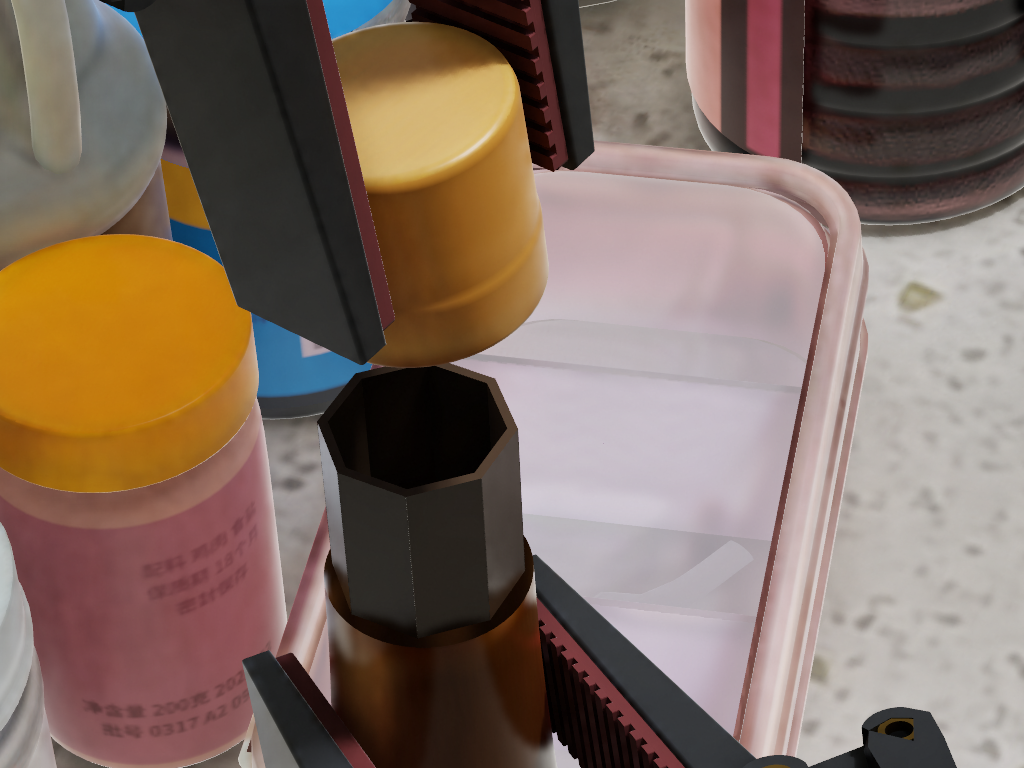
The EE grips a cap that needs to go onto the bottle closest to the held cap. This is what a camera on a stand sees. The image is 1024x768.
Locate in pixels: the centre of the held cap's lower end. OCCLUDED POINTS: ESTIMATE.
[428, 284]
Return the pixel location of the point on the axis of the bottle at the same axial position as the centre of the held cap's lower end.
[403, 267]
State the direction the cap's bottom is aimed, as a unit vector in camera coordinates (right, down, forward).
[0.14, 0.71, 0.68]
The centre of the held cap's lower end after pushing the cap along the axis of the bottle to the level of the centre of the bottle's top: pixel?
[440, 441]
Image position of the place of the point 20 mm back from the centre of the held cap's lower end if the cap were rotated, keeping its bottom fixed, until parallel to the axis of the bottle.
[419, 169]
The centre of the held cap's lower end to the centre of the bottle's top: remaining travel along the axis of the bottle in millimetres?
29.3 mm
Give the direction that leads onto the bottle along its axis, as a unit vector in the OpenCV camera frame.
[0.04, 0.73, 0.68]
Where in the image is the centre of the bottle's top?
[416, 424]
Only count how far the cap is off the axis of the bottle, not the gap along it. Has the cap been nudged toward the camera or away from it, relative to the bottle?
Toward it
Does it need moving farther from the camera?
Yes.
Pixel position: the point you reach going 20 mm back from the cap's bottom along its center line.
[403, 171]
